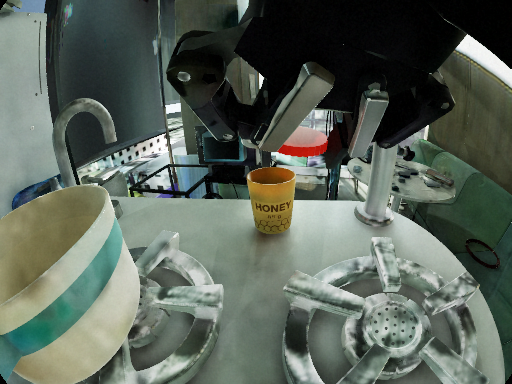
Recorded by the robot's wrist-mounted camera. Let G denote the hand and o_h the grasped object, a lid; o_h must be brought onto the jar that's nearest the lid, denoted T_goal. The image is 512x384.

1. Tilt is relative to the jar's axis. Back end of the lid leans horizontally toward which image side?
Right
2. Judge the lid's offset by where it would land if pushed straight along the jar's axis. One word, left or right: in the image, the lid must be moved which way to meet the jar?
left
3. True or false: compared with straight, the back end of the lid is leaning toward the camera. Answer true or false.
true
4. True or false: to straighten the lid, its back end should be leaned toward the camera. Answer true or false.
false
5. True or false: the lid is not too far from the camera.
True
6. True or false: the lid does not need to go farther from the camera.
False
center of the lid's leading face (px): [296, 143]
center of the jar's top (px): [271, 174]
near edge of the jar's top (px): [269, 184]
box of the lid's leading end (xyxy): [266, 133, 327, 157]
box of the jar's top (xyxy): [246, 166, 296, 184]
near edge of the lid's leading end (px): [298, 157]
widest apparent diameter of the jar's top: 50 px
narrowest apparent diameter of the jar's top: 18 px
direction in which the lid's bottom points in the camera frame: [0.01, 0.81, 0.58]
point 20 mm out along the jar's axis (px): [270, 153]
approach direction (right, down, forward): [0.06, 0.90, 0.43]
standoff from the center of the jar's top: 30 mm
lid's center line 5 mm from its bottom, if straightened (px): [296, 137]
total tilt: 10°
